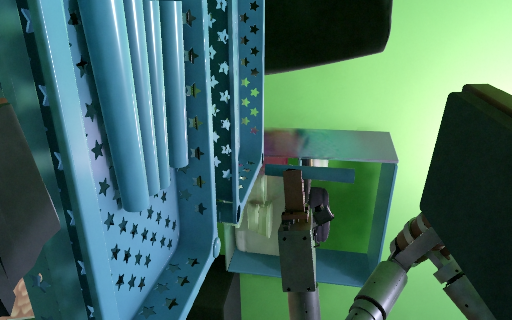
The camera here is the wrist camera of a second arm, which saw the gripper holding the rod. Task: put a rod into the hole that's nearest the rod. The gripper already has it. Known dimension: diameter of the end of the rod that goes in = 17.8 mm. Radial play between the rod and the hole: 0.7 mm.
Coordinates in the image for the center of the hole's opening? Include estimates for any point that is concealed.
(262, 158)
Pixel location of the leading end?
(264, 169)
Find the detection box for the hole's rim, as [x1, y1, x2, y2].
[261, 152, 263, 164]
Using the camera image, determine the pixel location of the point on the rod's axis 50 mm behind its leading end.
(298, 171)
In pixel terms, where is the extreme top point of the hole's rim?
(263, 152)
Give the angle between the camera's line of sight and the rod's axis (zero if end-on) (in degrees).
83 degrees
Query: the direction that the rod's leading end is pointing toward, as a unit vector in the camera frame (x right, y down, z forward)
[-0.99, -0.07, 0.15]
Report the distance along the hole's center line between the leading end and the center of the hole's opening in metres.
0.005 m
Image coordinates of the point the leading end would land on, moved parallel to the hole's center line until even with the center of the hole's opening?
(261, 169)
